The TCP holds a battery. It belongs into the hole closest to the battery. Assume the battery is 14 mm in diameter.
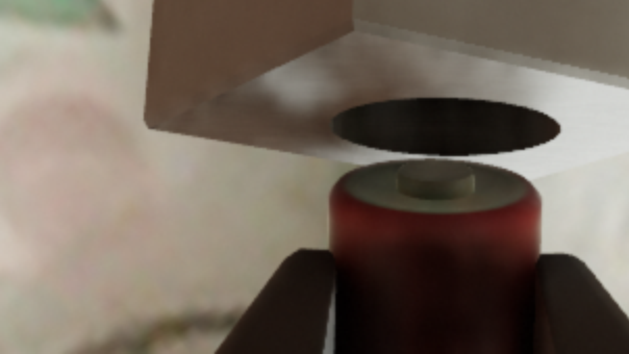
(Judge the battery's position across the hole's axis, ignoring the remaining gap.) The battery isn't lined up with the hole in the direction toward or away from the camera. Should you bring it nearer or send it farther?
Farther
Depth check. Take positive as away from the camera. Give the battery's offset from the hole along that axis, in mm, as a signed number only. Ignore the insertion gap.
-1.5
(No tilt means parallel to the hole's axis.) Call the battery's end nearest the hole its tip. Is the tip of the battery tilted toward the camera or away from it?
toward
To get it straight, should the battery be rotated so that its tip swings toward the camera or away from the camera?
Away from the camera
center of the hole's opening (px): (444, 128)
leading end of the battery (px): (435, 167)
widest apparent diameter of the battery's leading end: 203 px
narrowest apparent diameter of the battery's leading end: 57 px
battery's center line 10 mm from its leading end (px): (432, 314)
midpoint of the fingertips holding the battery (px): (432, 322)
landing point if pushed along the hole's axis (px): (436, 122)
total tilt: 29°
